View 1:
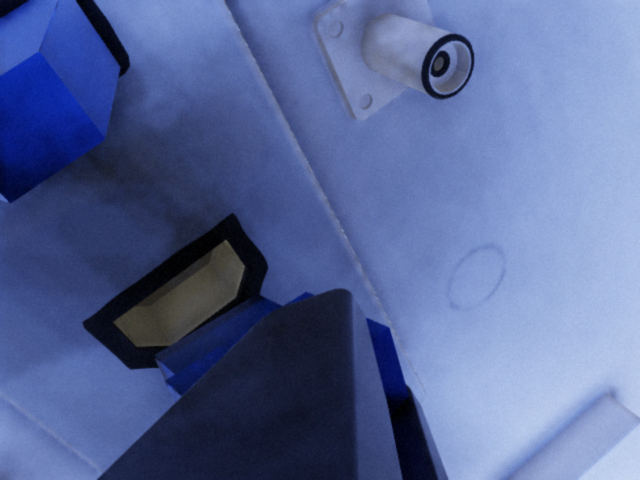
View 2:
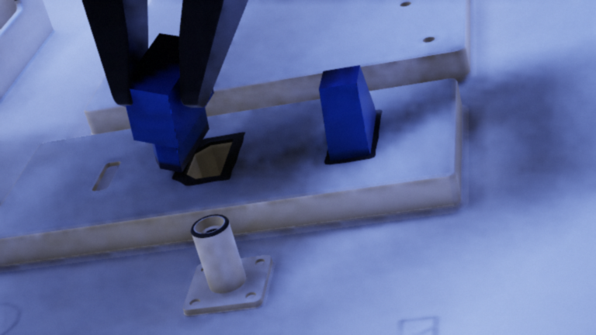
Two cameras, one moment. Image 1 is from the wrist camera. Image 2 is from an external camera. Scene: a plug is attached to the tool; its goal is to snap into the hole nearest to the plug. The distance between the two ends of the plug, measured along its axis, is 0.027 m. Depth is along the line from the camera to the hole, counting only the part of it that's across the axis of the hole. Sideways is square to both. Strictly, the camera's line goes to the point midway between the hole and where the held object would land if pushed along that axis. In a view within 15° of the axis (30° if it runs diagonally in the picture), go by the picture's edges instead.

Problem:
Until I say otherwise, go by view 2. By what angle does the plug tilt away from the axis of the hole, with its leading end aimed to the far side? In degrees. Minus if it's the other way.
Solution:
16
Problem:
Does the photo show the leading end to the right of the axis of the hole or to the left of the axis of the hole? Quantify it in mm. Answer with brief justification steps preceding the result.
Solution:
Leading end at [181, 147], hole at [209, 158]
Gap along the axis ≈ 4.0 mm
Pushed straight in, it lands at [185, 161]
Its miss has a component of 23.3 px left
Scale that way ≈ 4.02 px/mm
Offset = 23.3 / 4.02 = 5.8 mm
Answer: 5.8 mm left
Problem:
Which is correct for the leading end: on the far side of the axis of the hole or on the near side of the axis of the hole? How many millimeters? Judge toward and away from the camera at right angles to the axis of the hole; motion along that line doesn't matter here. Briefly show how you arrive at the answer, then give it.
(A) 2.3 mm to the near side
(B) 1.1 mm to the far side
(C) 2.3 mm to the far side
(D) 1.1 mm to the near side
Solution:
View 2: leading end at [181, 147], hole at [209, 158]
View 1: leading end at [217, 346], hole at [186, 302]
Let g be the gap along the axis, d the offset away from view 2's camera, and s the offset to the right in view 2
s ≈ -5.8 mm
In view 2 it looks 4.7 mm out along the axis: 0.9 g + 0.44 d = 4.7
In view 1 it looks 0.3 mm across the axis (right is positive): -0.91 d - 0.42 s = 0.3
Solving: g = 4.1 mm, d = 2.3 mm
Answer: C
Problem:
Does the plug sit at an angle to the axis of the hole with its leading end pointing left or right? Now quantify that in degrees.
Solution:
5° left
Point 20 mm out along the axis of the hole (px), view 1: [245, 392]
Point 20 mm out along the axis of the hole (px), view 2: [187, 87]
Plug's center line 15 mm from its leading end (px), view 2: [171, 101]
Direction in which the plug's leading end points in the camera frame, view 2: [0.09, 0.73, 0.68]
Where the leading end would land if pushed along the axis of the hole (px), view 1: [207, 331]
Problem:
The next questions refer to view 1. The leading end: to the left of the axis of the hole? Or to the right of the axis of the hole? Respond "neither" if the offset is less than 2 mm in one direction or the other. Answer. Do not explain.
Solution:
neither
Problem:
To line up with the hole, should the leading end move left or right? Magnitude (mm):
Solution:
0.2 mm left
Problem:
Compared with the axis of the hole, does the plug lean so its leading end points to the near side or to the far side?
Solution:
Far side
